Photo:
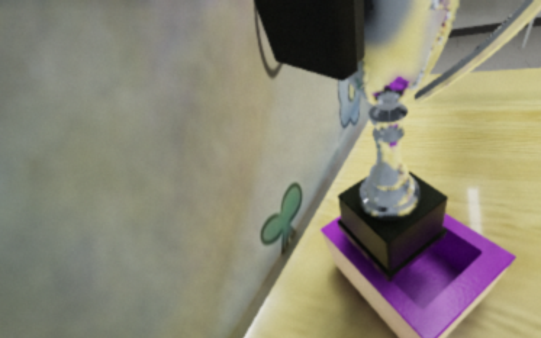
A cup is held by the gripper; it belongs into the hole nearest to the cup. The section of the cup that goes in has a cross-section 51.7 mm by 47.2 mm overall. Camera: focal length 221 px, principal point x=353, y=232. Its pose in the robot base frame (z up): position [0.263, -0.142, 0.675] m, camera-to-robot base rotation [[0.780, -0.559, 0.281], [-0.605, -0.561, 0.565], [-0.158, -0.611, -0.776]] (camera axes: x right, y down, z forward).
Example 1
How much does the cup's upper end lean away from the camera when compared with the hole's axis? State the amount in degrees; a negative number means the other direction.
-4.4
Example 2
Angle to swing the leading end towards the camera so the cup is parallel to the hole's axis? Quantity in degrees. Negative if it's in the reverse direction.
+4.4
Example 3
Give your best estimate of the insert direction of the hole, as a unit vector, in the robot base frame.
[0.00, 0.00, -1.00]
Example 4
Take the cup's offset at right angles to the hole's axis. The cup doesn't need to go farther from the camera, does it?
No, it doesn't.
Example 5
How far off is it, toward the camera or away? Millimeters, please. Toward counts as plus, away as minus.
-8.8 mm
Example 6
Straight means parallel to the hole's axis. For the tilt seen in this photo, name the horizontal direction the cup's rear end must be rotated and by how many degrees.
Left, 3.3°
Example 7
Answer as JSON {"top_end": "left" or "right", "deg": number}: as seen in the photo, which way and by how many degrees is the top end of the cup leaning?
{"top_end": "right", "deg": 3.3}
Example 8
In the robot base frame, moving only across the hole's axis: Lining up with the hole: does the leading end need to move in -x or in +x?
+x
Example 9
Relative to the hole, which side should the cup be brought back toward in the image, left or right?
Right
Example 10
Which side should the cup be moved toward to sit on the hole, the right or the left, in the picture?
right
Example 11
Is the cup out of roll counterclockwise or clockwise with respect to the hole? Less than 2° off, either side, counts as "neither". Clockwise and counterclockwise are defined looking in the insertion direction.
neither
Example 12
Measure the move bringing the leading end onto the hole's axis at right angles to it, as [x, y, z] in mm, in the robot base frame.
[5.3, -18.3, 0.0]
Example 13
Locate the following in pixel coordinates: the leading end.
x=389, y=232
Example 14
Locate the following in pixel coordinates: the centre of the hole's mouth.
x=415, y=248
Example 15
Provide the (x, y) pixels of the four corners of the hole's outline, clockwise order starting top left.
x=356, y=245, x=411, y=204, x=483, y=252, x=422, y=310
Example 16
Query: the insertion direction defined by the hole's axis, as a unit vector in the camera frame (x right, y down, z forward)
[0.16, 0.61, 0.78]
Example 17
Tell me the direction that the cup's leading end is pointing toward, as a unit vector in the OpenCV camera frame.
[0.11, 0.55, 0.83]
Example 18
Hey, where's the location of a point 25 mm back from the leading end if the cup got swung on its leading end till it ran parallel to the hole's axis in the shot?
x=387, y=205
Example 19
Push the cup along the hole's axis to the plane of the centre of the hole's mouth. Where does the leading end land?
x=389, y=237
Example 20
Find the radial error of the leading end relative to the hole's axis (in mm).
19.0
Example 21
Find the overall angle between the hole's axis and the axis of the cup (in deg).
5.5
